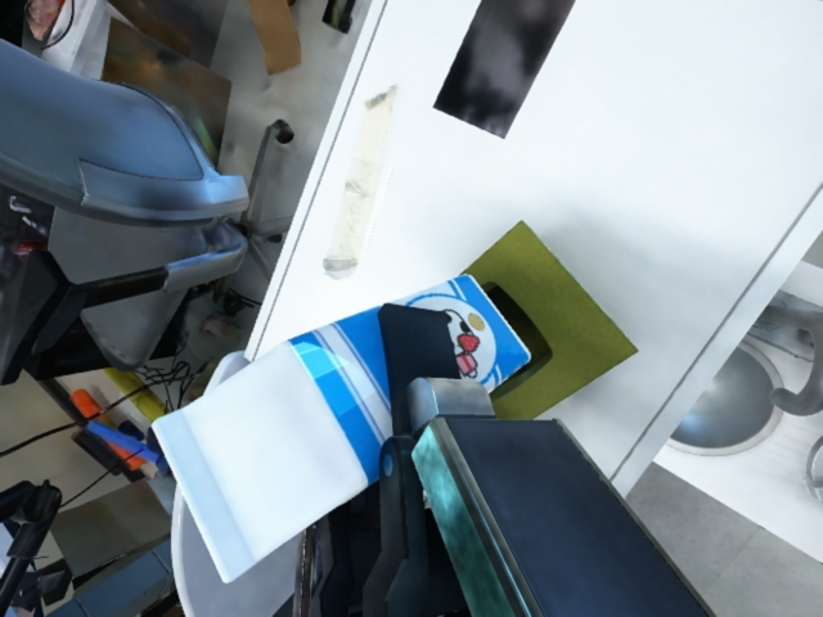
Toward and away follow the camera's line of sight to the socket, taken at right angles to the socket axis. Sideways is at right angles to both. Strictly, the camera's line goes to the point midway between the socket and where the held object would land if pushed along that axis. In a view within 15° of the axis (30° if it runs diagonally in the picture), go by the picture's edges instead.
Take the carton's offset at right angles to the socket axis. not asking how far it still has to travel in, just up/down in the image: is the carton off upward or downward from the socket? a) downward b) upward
b
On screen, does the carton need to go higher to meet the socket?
No
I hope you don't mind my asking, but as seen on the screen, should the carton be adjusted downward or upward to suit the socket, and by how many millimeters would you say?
Downward, 6 mm
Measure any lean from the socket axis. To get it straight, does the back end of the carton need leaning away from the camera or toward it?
Toward the camera
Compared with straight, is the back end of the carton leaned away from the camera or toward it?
Away from the camera
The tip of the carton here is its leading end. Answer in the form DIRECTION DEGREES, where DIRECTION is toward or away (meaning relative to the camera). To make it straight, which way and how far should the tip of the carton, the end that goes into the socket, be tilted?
away 25
